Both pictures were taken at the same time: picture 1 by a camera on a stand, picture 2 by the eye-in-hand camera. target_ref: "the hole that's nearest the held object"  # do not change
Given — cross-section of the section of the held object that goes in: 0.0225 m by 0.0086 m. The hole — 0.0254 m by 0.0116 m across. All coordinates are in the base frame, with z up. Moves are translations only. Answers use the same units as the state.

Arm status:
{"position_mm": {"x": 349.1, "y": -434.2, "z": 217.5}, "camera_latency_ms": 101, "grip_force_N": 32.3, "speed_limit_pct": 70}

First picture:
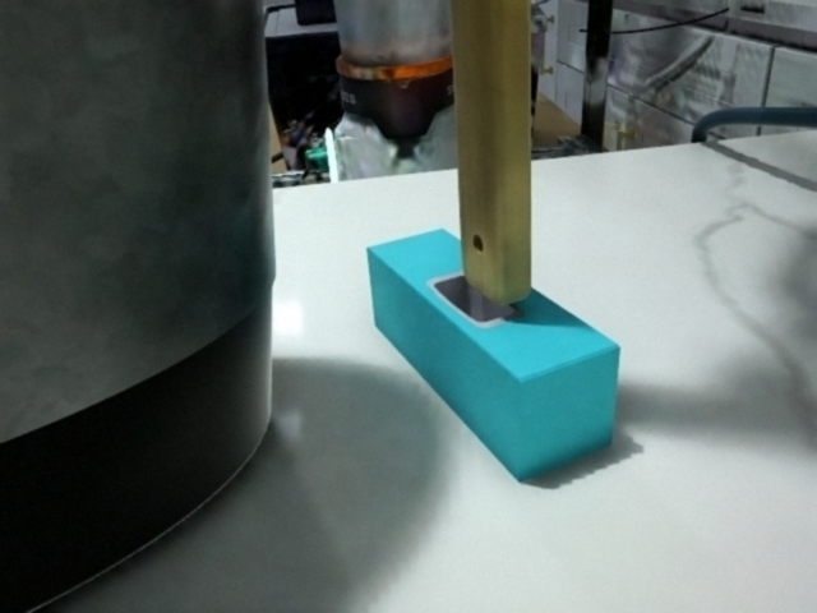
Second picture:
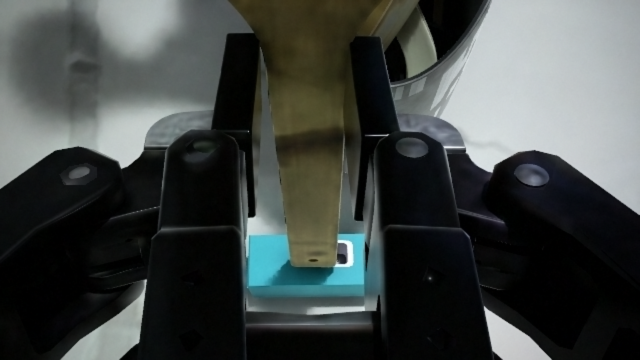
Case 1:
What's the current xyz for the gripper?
{"x": 349.1, "y": -434.2, "z": 217.5}

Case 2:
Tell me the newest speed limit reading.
70%
